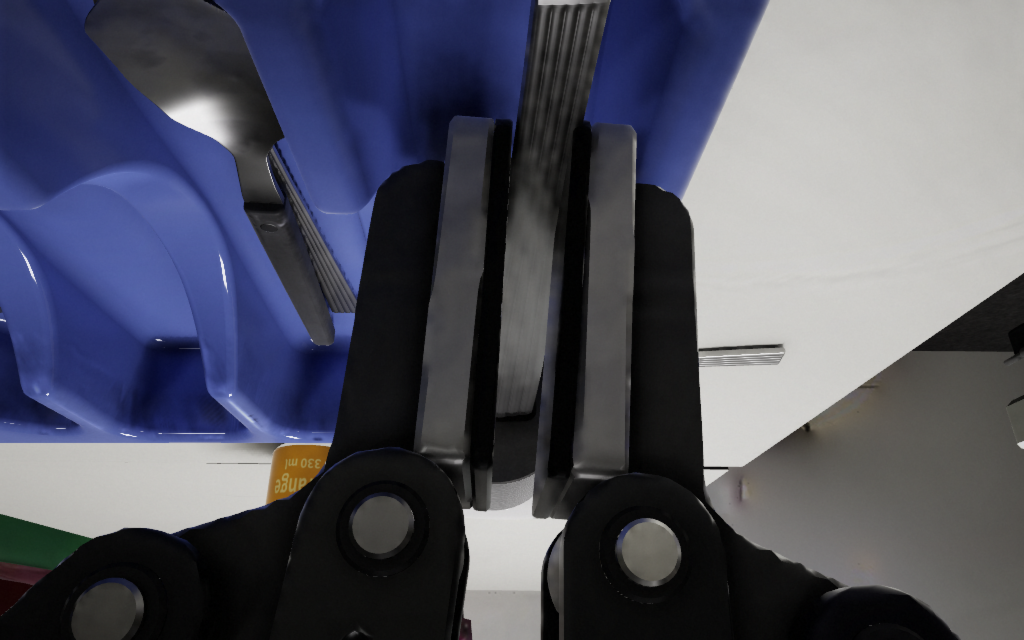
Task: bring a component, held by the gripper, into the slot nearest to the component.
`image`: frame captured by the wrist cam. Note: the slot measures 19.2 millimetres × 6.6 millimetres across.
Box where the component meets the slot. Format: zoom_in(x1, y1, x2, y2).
zoom_in(410, 300, 570, 460)
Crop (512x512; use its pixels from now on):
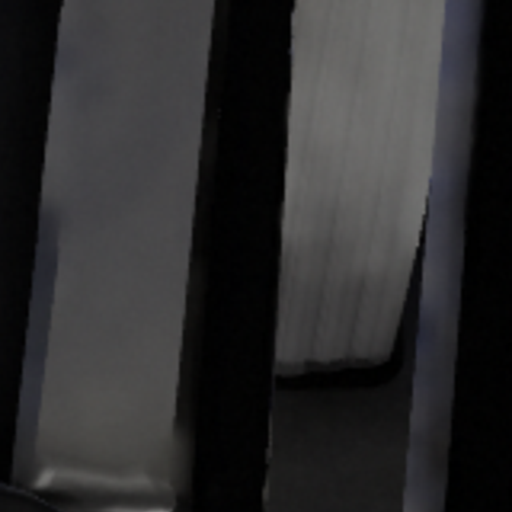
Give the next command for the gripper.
Turn the component 7.2° clockwise, as seen from its tail end. Move the component 0.002 m away from the camera. Then slide it straight in.
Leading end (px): x=291, y=369
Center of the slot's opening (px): x=273, y=346
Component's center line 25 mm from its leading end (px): x=310, y=242
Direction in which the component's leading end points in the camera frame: [-0.06, 0.44, 0.90]
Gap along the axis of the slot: 0.001 m
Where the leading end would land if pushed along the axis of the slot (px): x=291, y=374
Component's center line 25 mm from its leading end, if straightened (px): x=301, y=249
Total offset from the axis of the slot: 0.003 m
